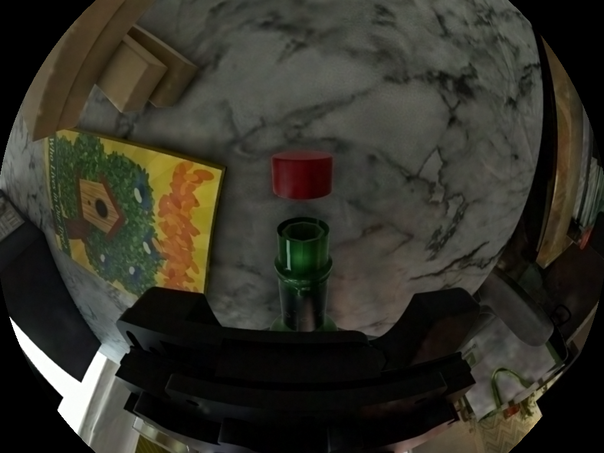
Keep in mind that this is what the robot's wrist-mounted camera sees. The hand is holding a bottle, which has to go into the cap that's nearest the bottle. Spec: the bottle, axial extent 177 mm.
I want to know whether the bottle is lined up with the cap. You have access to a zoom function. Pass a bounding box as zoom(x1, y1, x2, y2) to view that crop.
zoom(180, 140, 410, 370)
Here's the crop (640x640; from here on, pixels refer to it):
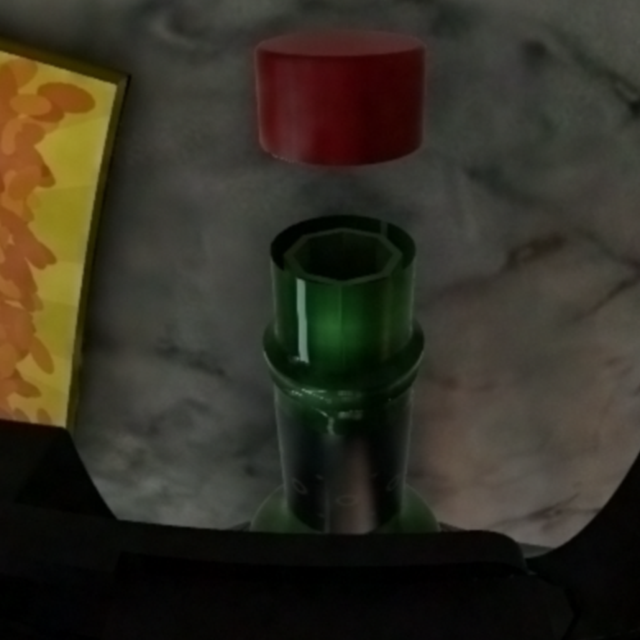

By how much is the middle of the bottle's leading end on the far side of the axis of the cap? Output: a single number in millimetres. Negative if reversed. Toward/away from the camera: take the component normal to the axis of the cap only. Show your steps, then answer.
Leading end at (343, 246), cap at (342, 136)
Gap along the axis ≈ 17.0 mm
Pushed straight in, it lands at (341, 140)
Its miss has a component of 3.6 px to the near side
Scale that way ≈ 2.26 px/mm
Offset = 3.6 / 2.26 = 1.6 mm
So: -1.6

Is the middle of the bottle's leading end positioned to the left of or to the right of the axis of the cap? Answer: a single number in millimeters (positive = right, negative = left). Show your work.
Leading end at (343, 246), cap at (342, 136)
Gap along the axis ≈ 17.0 mm
Pushed straight in, it lands at (341, 140)
Its miss has a component of 0.5 px left
Scale that way ≈ 7.08 px/mm
Offset = 0.5 / 7.08 = 0.1 mm
So: -0.1
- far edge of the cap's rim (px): (341, 114)
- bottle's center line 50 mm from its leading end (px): (344, 463)
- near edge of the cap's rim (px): (342, 165)
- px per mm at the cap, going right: 7.0
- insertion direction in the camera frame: [-0.01, -0.88, -0.48]
